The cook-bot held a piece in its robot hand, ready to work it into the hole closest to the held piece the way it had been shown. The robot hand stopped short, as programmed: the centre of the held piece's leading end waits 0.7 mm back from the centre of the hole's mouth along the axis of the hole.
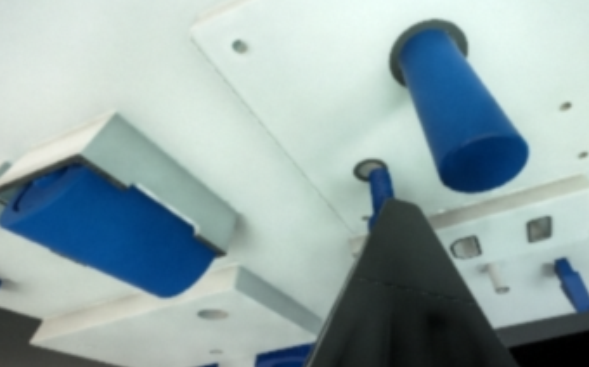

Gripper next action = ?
Tilt the piece's rear end 3 deg to the far side, pivoting on its leading end. Move the piece 3.0 mm left and 2.3 mm to the near side. Then push it straight in.
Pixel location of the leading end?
(379, 175)
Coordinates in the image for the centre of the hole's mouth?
(370, 170)
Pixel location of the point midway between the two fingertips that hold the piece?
(391, 215)
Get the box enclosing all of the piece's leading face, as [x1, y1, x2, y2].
[368, 167, 390, 182]
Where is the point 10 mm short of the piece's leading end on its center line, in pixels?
(382, 196)
